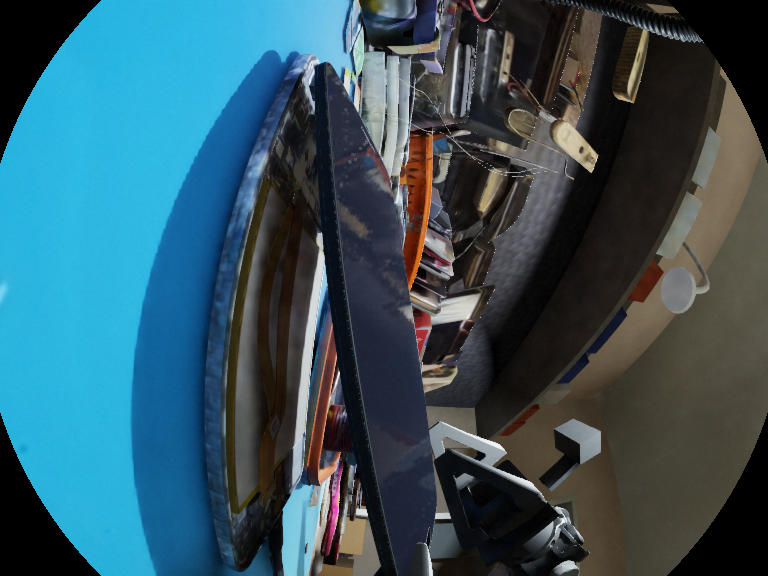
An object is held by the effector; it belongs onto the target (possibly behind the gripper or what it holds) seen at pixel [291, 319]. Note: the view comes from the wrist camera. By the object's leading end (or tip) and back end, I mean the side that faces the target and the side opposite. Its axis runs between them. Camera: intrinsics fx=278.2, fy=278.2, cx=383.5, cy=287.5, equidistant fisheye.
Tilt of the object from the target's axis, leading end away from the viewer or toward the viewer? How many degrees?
15.7° away
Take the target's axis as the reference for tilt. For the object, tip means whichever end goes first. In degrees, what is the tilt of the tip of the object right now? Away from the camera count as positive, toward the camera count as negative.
+15.7°
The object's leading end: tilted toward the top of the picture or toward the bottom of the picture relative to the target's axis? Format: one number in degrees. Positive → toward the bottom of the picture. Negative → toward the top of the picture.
13.5
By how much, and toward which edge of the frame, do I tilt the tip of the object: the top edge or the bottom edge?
13.5° toward the top edge
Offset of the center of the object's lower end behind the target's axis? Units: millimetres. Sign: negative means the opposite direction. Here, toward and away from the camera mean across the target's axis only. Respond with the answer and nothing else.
-5.2
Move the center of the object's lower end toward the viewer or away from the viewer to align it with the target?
away
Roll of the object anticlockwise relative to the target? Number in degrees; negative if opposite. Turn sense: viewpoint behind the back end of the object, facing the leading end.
2.7
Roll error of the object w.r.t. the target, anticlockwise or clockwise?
anticlockwise
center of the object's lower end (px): (388, 359)
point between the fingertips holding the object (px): (413, 552)
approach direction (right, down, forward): [-0.99, -0.12, 0.01]
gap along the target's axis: 33.4 mm
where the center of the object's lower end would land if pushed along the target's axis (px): (282, 344)
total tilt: 20.6°
